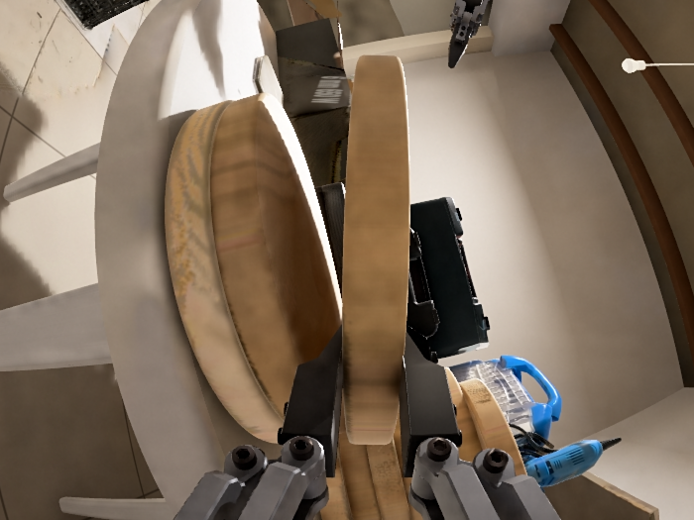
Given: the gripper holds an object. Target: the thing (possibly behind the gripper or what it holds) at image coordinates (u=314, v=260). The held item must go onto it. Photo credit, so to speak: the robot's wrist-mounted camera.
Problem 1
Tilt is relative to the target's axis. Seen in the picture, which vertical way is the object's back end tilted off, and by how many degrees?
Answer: Down, 15°
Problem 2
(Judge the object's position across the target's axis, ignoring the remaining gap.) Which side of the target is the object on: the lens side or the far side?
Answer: the lens side
